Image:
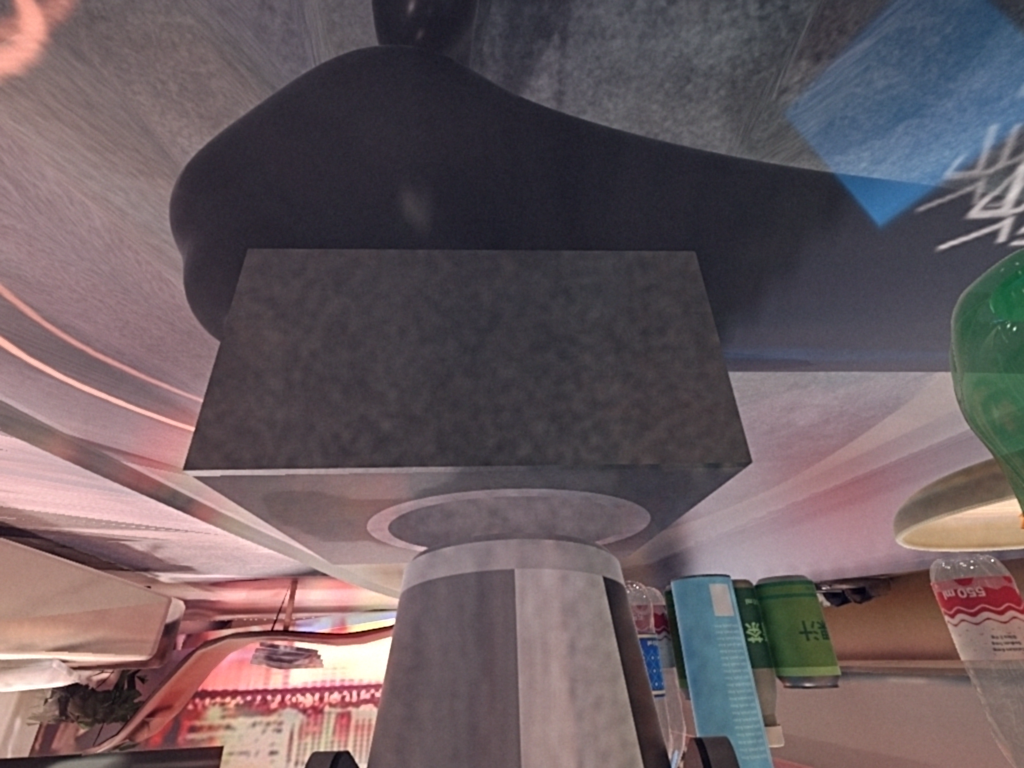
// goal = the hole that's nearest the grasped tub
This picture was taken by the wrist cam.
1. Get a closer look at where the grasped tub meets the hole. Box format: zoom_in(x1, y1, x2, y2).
zoom_in(230, 288, 710, 768)
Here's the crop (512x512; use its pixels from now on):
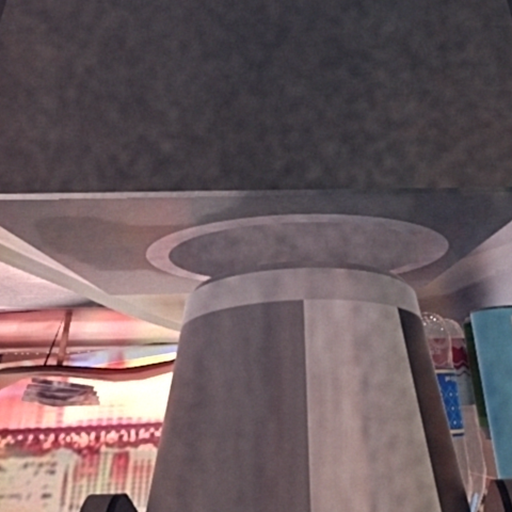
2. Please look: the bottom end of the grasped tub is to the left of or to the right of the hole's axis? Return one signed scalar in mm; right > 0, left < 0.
0
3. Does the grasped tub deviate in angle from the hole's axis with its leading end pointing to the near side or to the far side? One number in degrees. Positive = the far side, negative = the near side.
6
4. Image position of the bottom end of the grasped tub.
[300, 296]
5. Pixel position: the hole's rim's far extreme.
[298, 282]
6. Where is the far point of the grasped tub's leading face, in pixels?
[301, 322]
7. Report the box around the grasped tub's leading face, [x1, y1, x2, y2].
[189, 259, 411, 322]
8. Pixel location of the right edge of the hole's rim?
[424, 254]
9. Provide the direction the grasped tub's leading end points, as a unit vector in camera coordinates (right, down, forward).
[-0.03, -0.82, 0.57]
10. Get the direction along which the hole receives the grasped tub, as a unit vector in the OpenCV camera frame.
[-0.03, -0.88, 0.48]
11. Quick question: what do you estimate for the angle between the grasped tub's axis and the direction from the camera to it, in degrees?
75 deg
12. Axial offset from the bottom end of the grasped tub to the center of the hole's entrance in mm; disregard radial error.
8 mm
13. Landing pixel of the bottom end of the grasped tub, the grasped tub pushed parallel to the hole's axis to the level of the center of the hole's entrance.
[299, 259]
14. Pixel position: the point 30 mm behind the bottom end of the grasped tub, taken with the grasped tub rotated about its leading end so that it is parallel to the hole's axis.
[305, 450]
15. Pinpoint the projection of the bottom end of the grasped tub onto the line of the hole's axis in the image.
[299, 295]
